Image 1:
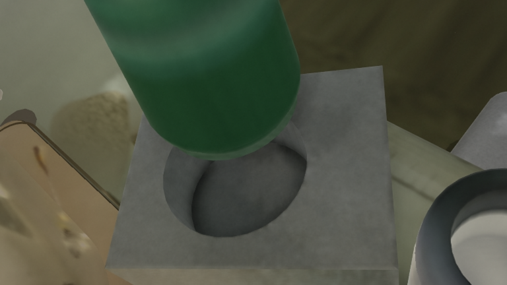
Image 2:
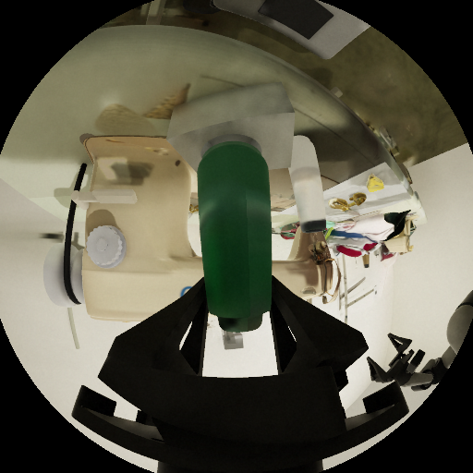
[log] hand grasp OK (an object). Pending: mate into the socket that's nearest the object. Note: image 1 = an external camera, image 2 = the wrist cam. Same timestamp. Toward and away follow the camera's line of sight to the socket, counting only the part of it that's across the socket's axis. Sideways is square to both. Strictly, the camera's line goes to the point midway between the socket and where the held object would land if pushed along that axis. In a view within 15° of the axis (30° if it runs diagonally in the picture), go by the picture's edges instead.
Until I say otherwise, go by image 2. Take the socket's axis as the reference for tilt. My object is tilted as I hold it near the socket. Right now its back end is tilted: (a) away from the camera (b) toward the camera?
b
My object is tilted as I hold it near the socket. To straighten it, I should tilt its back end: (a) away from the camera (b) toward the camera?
a
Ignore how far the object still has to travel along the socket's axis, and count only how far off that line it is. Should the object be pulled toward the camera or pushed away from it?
pushed
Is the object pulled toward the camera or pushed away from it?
pulled
